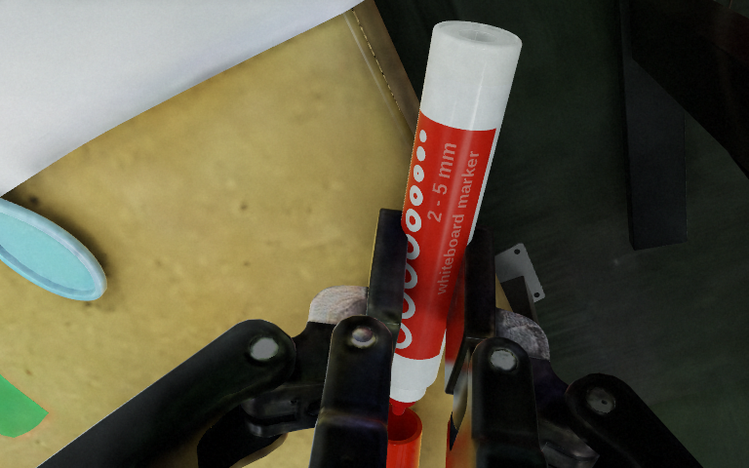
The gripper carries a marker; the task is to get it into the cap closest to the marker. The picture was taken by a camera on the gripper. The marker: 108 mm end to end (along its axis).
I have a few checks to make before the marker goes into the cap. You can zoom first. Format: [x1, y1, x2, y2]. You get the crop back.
[270, 258, 480, 468]
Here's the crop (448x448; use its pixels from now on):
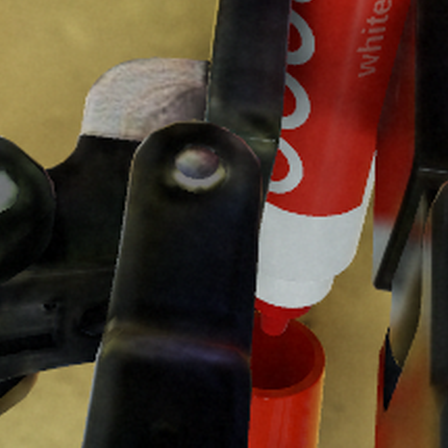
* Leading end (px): [273, 326]
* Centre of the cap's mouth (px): [265, 352]
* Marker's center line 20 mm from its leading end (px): [297, 213]
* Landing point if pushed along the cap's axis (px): [268, 364]

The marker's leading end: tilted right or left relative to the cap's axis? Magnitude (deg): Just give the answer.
4° left

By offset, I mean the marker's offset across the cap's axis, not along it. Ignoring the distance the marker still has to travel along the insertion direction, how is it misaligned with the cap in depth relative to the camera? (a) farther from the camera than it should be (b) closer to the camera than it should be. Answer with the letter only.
b

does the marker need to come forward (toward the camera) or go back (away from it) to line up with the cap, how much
back, 2.2 mm

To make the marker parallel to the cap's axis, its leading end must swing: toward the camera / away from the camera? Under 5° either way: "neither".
neither

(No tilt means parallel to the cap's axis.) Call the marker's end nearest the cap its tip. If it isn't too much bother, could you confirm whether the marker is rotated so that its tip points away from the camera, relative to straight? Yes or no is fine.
Yes
